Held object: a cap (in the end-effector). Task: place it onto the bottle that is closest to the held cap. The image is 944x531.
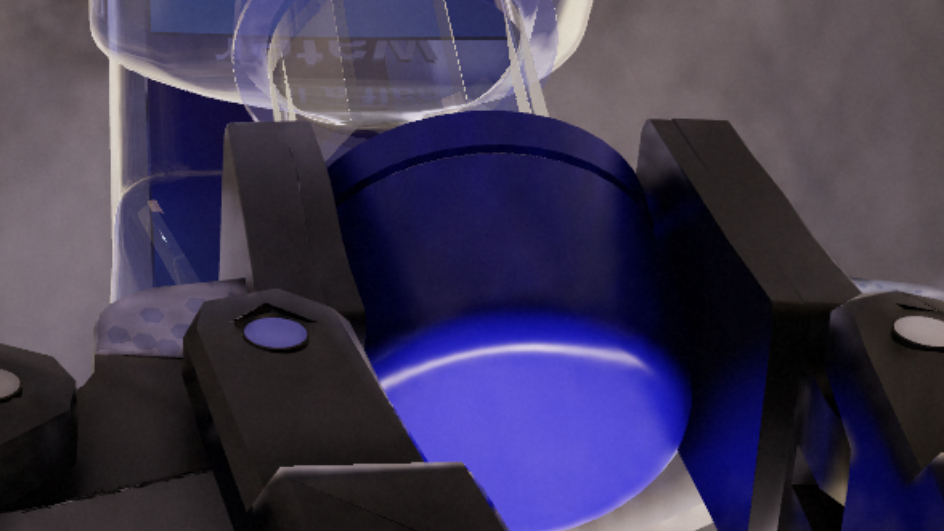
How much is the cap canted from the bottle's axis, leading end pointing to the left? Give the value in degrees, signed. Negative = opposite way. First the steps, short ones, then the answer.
Leading end at [466, 239]
20 mm back along its center line: [499, 423]
If it were straight, that would be at [503, 416]
The difference has a component of 5.3 px to the left
At about 12.58 px/mm, that's 5.3 / 12.58 = 0.4 mm
Its tail end leans asin(0.4 / 20) = 1° that way, so its leading end points to the right
=> -1
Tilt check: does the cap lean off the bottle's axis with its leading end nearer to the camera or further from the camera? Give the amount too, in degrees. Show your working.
Leading end at [466, 239]
20 mm back along its center line: [499, 423]
If it were straight, that would be at [503, 416]
The difference has a component of 5.7 px further from the camera
At about 7.87 px/mm, that's 5.7 / 7.87 = 0.7 mm
Its tail end leans asin(0.7 / 20) = 2° that way, so its leading end points nearer to the camera
=> 2 deg nearer
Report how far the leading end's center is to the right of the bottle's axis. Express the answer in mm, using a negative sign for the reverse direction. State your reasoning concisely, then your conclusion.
Leading end at [466, 239], bottle at [423, 204]
Gap along the axis ≈ 5.2 mm
Pushed straight on, it lands at [457, 198]
Its miss has a component of 34.6 px to the right
Scale that way ≈ 11.2 px/mm
Offset = 34.6 / 11.2 = 3.1 mm
=> 3.1
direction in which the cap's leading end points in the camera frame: [-0.01, -0.68, 0.73]
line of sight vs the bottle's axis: 45 deg
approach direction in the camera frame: [-0.02, -0.65, 0.76]
